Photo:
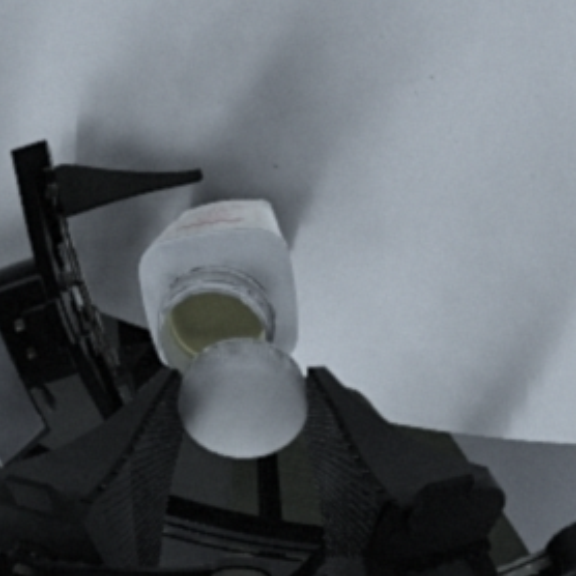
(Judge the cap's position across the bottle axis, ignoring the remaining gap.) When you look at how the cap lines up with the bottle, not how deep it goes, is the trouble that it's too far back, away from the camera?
Yes
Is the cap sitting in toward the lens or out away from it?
out
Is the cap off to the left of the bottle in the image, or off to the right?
It's off to the right.
